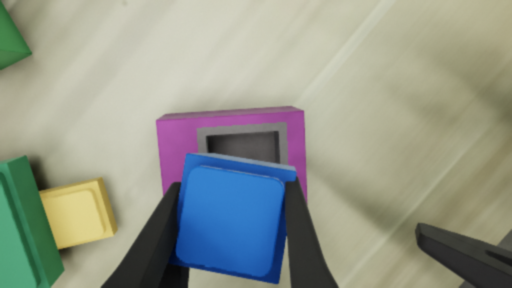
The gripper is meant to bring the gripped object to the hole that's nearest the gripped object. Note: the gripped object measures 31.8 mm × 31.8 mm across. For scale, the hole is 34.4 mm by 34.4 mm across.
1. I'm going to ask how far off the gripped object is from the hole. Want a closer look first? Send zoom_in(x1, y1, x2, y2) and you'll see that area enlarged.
zoom_in(140, 38, 390, 288)
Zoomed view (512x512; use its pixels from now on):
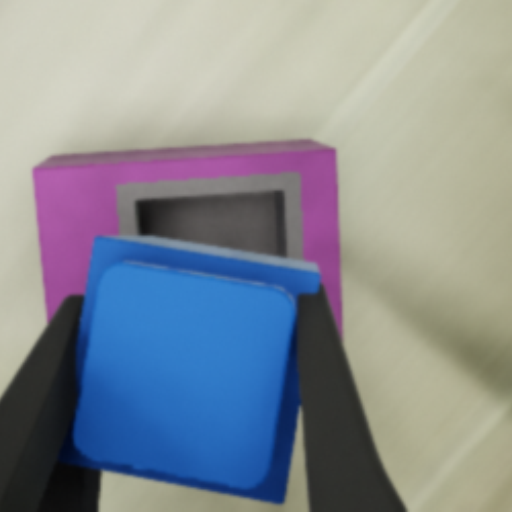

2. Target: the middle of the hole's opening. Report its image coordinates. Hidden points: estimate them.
(214, 268)

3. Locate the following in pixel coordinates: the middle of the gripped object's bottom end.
(218, 334)

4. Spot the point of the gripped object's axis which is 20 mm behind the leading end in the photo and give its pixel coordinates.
(204, 349)

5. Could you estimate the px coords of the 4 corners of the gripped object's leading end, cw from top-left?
(148, 235), (318, 263), (290, 436), (120, 404)

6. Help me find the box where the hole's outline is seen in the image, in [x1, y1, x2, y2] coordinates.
[134, 189, 290, 345]

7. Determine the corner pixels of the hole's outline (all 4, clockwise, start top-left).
(134, 200), (284, 189), (290, 333), (145, 345)

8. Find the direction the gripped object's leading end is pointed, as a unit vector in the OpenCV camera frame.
[0.09, 0.02, 1.00]

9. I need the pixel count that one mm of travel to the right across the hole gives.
4.3

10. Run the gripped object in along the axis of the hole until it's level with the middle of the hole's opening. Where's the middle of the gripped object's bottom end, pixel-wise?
(207, 281)

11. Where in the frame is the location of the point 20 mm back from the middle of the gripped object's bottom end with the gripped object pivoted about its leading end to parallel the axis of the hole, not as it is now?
(227, 372)

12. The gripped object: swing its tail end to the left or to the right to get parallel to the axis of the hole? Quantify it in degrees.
10 degrees right

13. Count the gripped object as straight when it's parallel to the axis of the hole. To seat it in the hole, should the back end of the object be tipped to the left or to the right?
right

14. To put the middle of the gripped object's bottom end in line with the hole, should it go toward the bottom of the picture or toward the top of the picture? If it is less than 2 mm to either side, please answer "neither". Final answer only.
Up

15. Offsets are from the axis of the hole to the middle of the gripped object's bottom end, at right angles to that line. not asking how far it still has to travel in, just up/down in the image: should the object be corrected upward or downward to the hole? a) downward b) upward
b

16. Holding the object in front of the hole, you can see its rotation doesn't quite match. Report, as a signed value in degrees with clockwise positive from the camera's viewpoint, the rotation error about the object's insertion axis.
+12 degrees

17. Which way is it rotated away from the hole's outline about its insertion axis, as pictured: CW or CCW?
CW

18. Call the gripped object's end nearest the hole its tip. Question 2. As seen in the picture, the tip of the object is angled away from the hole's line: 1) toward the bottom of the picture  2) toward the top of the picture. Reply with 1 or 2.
1

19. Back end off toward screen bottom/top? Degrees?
Toward screen top, 11°

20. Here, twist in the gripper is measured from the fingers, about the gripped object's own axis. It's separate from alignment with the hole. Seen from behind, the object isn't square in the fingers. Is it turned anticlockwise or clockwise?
clockwise

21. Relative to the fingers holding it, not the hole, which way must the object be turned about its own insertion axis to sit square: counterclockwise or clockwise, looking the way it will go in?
Counterclockwise

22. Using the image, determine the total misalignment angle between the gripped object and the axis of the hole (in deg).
15
